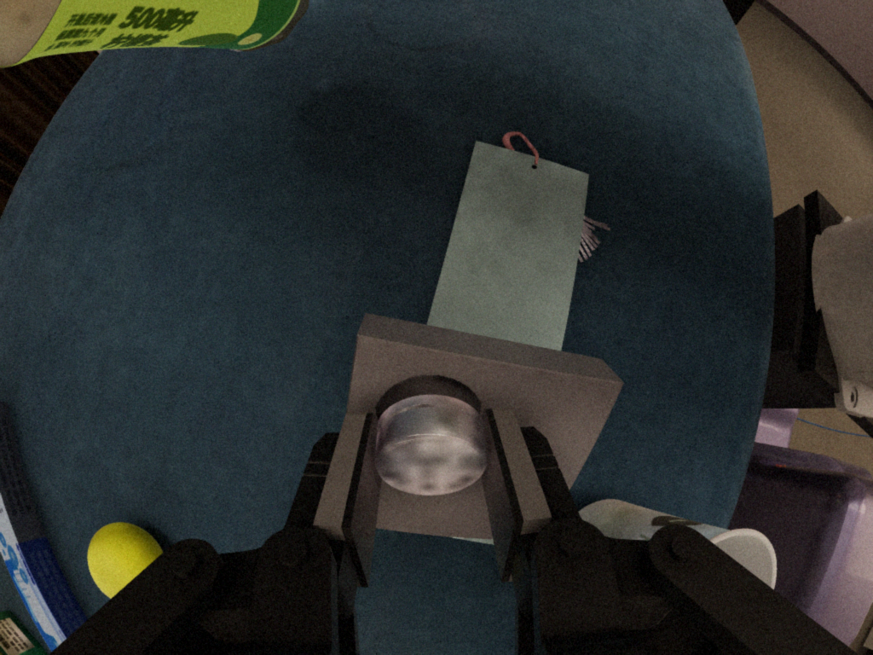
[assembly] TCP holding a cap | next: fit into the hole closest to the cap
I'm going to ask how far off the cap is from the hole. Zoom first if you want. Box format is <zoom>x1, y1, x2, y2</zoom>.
<zoom>320, 310, 530, 520</zoom>
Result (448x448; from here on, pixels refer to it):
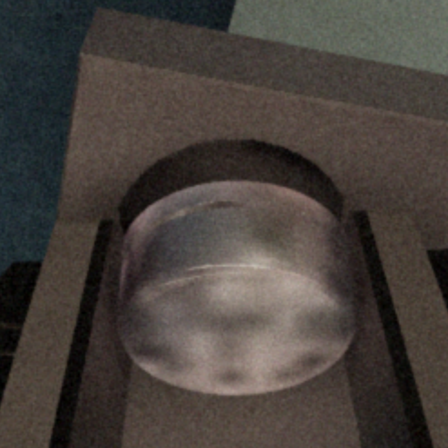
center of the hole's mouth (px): (232,243)
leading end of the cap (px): (235,259)
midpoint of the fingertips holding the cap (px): (236,311)
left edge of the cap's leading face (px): (122,261)
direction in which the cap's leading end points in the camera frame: [-0.03, -0.57, 0.82]
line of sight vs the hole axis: 36°
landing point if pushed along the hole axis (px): (234,240)
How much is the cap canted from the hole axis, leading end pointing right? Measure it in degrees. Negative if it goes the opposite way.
+1
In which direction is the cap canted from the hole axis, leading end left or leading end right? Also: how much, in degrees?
1° right
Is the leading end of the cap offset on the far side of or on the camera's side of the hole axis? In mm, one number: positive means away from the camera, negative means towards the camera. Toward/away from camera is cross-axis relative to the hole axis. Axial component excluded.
-0.5
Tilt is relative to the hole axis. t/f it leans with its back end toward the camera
false
